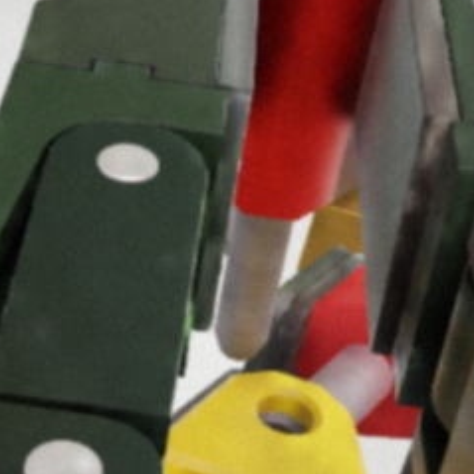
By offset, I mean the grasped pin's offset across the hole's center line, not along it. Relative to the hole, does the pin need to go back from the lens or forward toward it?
Forward toward the lens, 5.5 mm.
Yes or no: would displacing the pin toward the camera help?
Yes
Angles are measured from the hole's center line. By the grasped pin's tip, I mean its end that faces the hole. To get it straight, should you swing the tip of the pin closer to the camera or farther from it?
closer
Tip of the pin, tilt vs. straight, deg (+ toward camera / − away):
-14°
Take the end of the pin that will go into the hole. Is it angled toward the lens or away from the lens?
Away from the lens
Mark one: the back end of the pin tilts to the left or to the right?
left
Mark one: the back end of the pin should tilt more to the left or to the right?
right
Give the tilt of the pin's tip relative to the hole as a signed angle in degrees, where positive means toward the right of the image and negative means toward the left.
+3°
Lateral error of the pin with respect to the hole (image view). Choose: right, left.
Left
